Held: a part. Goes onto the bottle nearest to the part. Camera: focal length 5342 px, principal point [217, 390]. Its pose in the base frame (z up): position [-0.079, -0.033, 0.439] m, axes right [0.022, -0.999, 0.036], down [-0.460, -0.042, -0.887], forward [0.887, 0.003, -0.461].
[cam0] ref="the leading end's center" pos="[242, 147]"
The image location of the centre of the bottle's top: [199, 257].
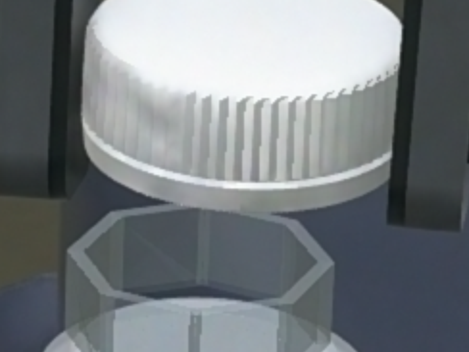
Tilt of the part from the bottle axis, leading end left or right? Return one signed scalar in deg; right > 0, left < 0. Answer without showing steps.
-0.5
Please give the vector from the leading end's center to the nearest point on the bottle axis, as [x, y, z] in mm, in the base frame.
[-2.0, 3.5, 0.0]
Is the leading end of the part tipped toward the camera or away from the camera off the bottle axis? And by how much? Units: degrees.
Toward, 0.9 degrees
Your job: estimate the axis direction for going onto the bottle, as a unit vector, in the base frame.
[0.00, 0.00, -1.00]
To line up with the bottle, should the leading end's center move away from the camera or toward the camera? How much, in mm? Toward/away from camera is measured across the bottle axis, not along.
Toward, 2 mm
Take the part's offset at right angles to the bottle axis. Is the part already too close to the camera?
No
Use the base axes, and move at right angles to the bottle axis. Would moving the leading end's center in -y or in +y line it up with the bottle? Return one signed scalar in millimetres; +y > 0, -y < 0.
4
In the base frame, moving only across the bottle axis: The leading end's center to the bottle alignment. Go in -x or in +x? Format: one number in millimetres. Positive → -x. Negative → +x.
2
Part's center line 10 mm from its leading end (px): [247, 46]
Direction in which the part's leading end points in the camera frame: [-0.05, 0.89, 0.45]
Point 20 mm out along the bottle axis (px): [206, 57]
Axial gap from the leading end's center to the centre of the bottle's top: 10 mm
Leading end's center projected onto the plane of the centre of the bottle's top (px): [238, 249]
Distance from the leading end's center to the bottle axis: 4 mm
